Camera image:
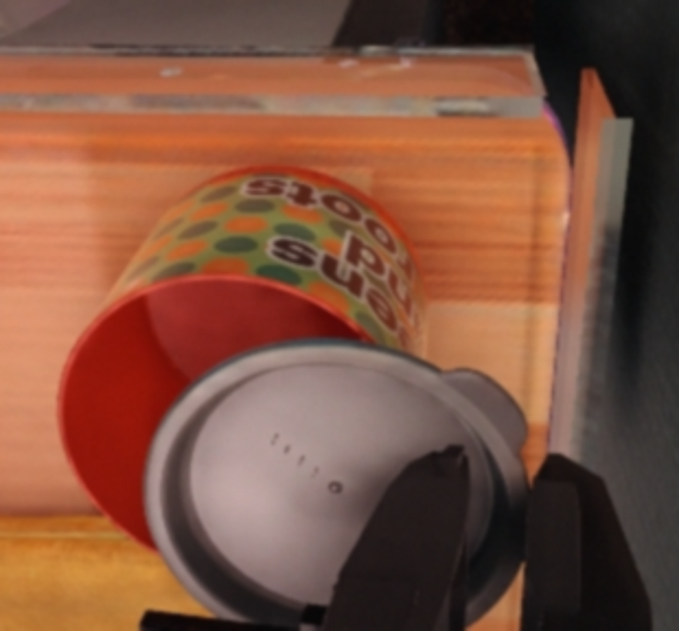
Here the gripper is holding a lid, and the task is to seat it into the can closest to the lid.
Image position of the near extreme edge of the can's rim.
(270, 285)

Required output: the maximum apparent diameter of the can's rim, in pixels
355

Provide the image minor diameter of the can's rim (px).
288

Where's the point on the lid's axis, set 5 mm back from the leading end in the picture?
(335, 509)

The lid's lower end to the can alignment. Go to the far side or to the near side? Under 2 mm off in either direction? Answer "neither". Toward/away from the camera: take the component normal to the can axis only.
near side

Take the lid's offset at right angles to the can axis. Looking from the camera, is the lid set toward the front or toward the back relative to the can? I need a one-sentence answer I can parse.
It is set toward the back.

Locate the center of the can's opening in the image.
(235, 439)

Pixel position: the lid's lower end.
(338, 491)

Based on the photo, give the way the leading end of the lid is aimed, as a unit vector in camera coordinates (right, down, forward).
[0.11, -0.45, 0.89]

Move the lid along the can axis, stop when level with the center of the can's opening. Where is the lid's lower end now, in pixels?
(339, 487)

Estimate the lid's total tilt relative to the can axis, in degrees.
1
